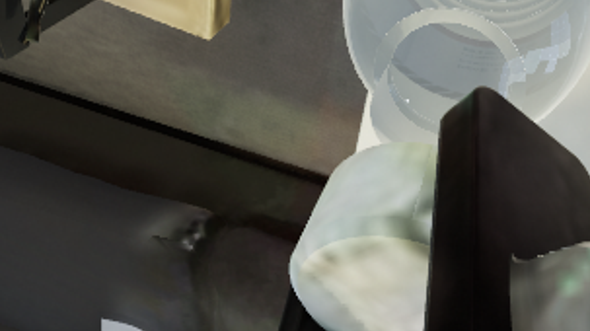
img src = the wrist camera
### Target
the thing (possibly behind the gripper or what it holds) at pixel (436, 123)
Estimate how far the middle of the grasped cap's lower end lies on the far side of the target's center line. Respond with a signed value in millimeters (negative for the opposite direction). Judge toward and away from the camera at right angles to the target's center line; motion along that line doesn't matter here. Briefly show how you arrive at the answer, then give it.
Leading end at (421, 221), target at (436, 123)
Gap along the axis ≈ 26.0 mm
Pushed straight on, it lands at (451, 114)
Its miss has a component of 12.8 px toward the camera
Scale that way ≈ 4.66 px/mm
Offset = 12.8 / 4.66 = 2.7 mm
=> -2.7

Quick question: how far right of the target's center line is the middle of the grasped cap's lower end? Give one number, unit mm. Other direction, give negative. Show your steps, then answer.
Leading end at (421, 221), target at (436, 123)
Gap along the axis ≈ 26.0 mm
Pushed straight on, it lands at (451, 114)
Its miss has a component of 12.8 px right
Scale that way ≈ 5.74 px/mm
Offset = 12.8 / 5.74 = 2.2 mm
=> 2.2
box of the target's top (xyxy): [369, 61, 503, 175]
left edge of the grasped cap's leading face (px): (324, 194)
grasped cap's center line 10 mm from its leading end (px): (405, 280)
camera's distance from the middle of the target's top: 9.2 cm
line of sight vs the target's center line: 37 degrees
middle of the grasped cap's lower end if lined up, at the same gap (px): (401, 230)
